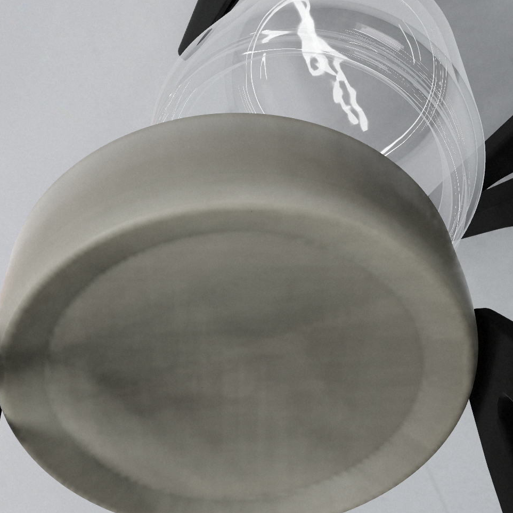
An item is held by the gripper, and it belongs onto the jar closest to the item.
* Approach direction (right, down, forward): [0.25, -0.41, 0.88]
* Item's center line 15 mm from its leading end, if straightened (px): (212, 366)
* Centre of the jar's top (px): (294, 204)
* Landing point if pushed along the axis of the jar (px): (264, 233)
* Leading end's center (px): (233, 313)
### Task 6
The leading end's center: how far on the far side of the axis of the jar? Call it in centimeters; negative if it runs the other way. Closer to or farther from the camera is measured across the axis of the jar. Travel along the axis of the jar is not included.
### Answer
1.00
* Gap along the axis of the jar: 3.07 cm
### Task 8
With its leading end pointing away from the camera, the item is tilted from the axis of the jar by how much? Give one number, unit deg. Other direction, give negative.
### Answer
-1
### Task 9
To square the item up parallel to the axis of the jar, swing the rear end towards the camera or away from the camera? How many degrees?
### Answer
1° towards
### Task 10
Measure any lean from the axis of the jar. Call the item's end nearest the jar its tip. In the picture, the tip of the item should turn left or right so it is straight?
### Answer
right
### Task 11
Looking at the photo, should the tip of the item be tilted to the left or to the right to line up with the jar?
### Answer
To the right.
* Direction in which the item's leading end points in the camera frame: [-0.02, -0.51, 0.86]
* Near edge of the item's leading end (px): (303, 119)
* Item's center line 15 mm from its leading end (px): (235, 374)
